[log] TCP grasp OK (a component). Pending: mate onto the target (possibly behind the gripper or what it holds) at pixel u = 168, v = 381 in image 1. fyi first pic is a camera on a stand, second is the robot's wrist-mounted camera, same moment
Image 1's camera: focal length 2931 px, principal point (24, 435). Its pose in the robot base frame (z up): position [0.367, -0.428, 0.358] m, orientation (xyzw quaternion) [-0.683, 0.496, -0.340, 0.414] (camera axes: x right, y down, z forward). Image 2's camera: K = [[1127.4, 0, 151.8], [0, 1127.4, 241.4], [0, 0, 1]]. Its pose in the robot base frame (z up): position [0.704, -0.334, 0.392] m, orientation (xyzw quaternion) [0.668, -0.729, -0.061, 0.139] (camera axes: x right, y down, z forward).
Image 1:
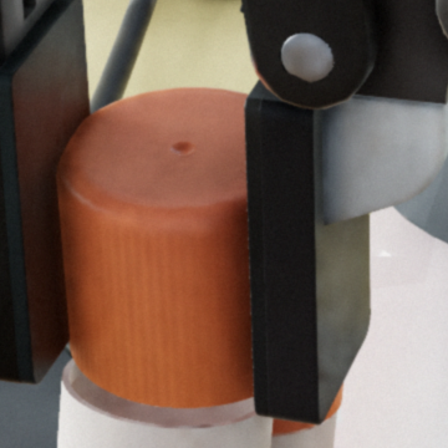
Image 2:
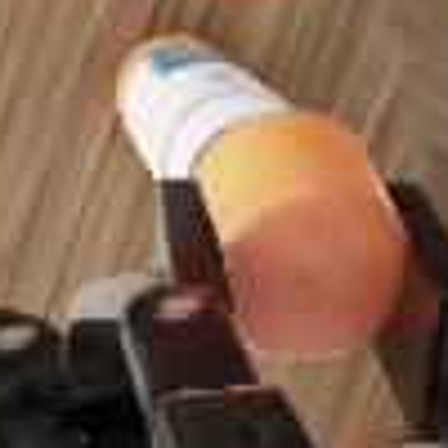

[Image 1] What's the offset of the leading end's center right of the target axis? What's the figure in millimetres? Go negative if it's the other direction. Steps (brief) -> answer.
Leading end at (193, 335), target at (168, 381)
Gap along the axis ≈ 5.7 mm
Pushed straight on, it lands at (189, 382)
Its miss has a component of 21.1 px right
Scale that way ≈ 8.95 px/mm
Offset = 21.1 / 8.95 = 2.4 mm
Answer: 2.4
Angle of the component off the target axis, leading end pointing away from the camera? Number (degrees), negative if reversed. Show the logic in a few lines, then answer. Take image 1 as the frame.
If it were straight, the component would be seen about 67° from end-on
It's seen about 55° from end-on
Its back end leans 67 - 55 = 12° closer to the camera, so its leading end points farther from the camera
Answer: 12
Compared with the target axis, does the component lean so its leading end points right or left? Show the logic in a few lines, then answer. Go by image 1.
Leading end at (193, 335)
20 mm back along its center line: (184, 182)
If it were straight, that would be at (208, 165)
The difference has a component of 22.2 px left
At about 9.31 px/mm, that's 22.2 / 9.31 = 2.4 mm
Its back end leans asin(2.4 / 20) = 7° that way, so its leading end points right
Answer: Right
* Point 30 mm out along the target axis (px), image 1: (189, 127)
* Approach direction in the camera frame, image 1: [-0.05, 0.90, 0.43]
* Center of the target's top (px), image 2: (259, 190)
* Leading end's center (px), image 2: (282, 194)
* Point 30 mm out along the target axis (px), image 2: (308, 243)
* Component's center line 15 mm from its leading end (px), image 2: (299, 243)
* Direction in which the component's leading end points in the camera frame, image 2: [-0.06, -0.49, 0.87]
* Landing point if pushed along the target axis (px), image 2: (273, 185)
